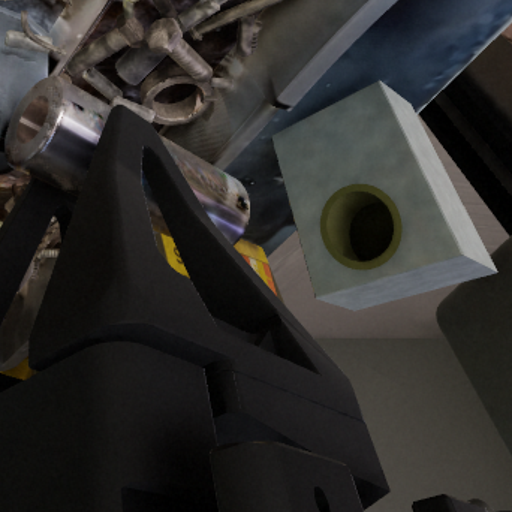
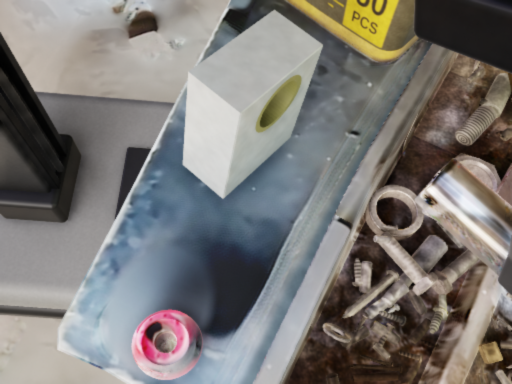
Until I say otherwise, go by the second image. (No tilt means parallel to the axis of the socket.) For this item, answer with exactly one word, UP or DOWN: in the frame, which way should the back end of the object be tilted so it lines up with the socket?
UP
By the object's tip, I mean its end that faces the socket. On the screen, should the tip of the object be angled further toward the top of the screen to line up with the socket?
No
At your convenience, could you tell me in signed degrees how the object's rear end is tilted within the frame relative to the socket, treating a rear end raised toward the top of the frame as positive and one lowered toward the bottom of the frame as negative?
-3°
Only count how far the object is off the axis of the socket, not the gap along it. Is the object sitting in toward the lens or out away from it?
in
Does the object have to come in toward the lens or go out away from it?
out
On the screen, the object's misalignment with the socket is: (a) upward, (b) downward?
(a) upward
